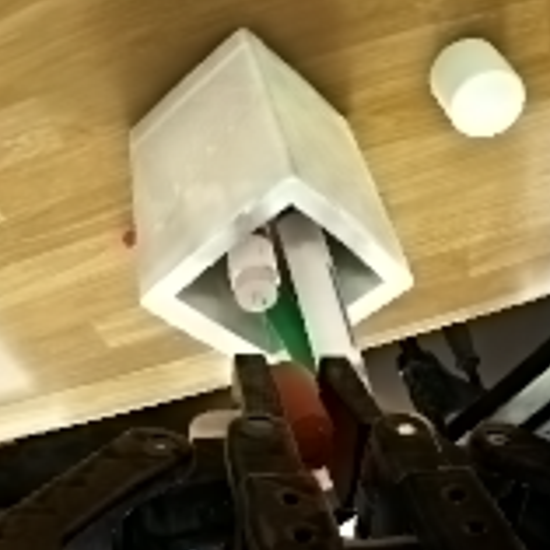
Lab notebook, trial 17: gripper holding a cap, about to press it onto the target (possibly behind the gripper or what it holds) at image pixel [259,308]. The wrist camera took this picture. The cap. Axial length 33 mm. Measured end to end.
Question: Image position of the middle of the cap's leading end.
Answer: (284, 388)
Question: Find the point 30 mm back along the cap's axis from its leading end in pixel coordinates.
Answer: (306, 439)
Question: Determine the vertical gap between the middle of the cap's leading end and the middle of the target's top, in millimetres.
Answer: 27 mm
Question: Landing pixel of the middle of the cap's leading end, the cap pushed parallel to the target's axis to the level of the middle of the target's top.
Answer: (269, 312)
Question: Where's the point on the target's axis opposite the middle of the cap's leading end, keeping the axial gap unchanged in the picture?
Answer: (274, 385)
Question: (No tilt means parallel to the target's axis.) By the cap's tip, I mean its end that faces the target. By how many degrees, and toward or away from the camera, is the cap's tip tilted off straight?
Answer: 33 degrees, away from the camera.
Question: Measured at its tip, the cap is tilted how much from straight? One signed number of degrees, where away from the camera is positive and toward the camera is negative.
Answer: +33°
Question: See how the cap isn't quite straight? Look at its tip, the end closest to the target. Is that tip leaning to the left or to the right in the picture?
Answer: Left
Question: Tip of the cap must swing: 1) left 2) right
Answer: 2
